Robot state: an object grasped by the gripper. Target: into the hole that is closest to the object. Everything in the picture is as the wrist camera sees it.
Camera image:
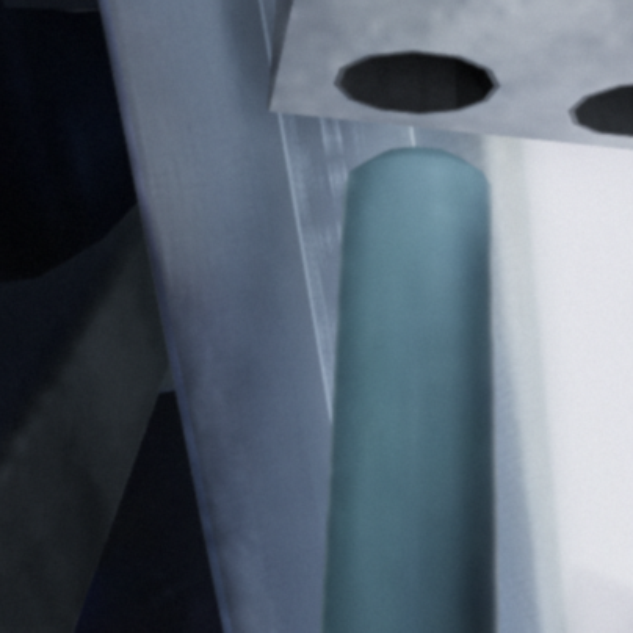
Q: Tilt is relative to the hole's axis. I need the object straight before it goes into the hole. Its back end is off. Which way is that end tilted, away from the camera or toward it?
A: Toward the camera.
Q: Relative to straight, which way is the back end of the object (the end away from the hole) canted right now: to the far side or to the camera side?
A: Camera side
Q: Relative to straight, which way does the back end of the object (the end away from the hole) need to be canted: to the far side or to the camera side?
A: Far side
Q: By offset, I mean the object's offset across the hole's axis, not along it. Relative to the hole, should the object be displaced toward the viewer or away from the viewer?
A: Away from the viewer
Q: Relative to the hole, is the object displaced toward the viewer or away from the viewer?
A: Toward the viewer
